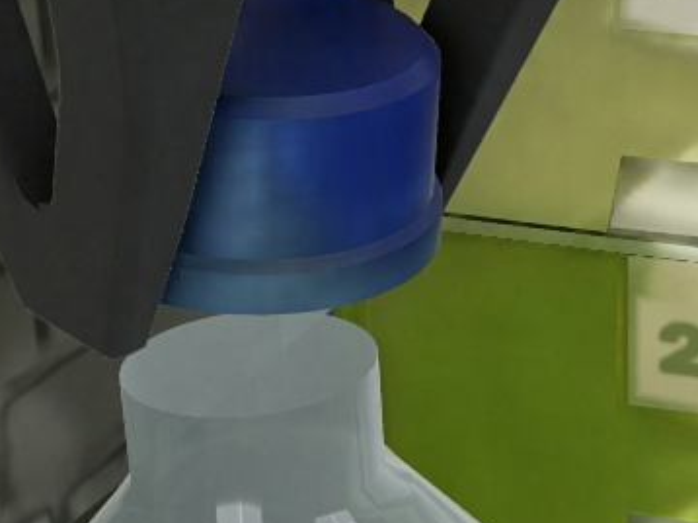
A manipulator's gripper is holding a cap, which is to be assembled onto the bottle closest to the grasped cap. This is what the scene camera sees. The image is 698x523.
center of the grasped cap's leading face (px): (257, 226)
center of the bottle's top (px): (250, 360)
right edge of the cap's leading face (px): (439, 224)
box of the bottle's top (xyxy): [119, 309, 376, 417]
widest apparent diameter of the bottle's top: 259 px
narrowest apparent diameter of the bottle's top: 105 px
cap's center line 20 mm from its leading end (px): (261, 33)
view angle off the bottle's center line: 66°
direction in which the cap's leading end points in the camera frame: [-0.11, 0.91, 0.39]
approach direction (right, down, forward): [0.00, 0.95, 0.32]
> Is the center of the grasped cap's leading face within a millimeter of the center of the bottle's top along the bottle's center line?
no
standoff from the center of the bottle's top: 17 mm
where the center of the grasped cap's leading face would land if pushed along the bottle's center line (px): (270, 389)
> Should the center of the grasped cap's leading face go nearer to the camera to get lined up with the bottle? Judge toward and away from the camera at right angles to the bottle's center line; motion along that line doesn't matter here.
no
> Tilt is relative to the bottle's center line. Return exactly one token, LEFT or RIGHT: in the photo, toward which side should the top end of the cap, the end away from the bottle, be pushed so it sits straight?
LEFT
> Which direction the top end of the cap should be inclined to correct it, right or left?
It should be inclined to the left.
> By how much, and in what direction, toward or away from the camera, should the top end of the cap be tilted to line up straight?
6° away from the camera
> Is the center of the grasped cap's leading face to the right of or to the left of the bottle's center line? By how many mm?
right, 2 mm
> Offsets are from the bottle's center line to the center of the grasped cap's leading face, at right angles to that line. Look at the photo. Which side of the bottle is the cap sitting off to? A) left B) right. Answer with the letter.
B
